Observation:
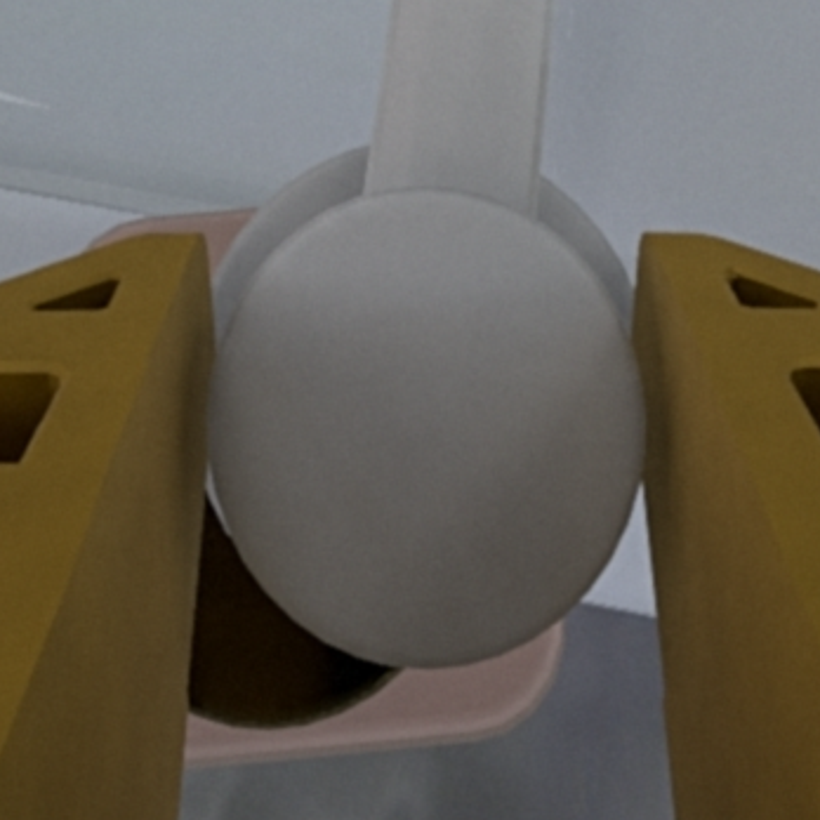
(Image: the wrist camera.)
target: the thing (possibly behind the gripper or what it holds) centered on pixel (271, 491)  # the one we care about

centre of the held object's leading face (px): (421, 376)
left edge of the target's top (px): (68, 491)
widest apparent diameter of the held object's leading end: 503 px
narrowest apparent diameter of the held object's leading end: 460 px

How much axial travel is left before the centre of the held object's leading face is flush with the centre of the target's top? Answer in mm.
Can't tell exactly from nearly end-on: probably 13 to 28 mm. A look from the side would help.
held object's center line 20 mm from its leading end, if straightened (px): (423, 384)
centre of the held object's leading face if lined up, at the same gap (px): (249, 515)
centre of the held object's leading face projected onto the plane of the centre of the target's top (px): (420, 370)

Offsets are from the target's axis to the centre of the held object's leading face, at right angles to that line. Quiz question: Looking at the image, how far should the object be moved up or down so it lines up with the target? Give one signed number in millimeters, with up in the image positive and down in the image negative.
-11 mm

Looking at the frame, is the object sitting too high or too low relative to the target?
Too high

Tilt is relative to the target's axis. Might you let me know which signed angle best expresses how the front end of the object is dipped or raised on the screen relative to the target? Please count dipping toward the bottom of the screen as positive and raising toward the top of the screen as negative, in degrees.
-2°
